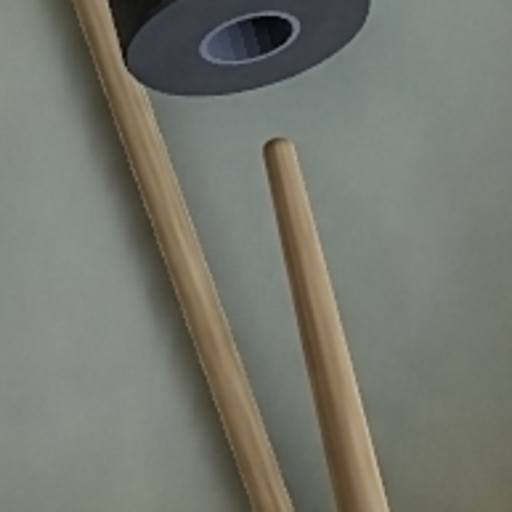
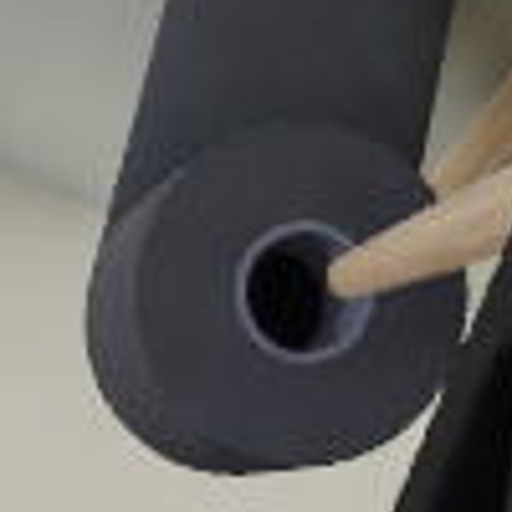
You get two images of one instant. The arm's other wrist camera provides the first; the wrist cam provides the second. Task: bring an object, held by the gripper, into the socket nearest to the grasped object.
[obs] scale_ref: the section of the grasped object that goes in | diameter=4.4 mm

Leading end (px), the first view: (275, 138)
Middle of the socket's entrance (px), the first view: (250, 39)
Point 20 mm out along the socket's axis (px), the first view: (296, 198)
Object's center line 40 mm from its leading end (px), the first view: (355, 481)
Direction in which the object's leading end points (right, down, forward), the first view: [-0.23, -0.97, 0.09]
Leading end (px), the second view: (344, 279)
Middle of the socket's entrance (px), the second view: (305, 291)
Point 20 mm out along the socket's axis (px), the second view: (362, 268)
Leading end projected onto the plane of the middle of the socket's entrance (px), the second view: (309, 292)
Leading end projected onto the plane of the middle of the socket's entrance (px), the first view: (247, 40)
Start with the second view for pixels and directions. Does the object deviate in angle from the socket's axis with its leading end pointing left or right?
Left
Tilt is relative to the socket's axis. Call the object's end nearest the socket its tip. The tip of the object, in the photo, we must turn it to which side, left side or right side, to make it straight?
right
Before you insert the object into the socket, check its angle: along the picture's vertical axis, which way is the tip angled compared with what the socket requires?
Down
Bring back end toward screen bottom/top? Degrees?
Toward screen bottom, 2°
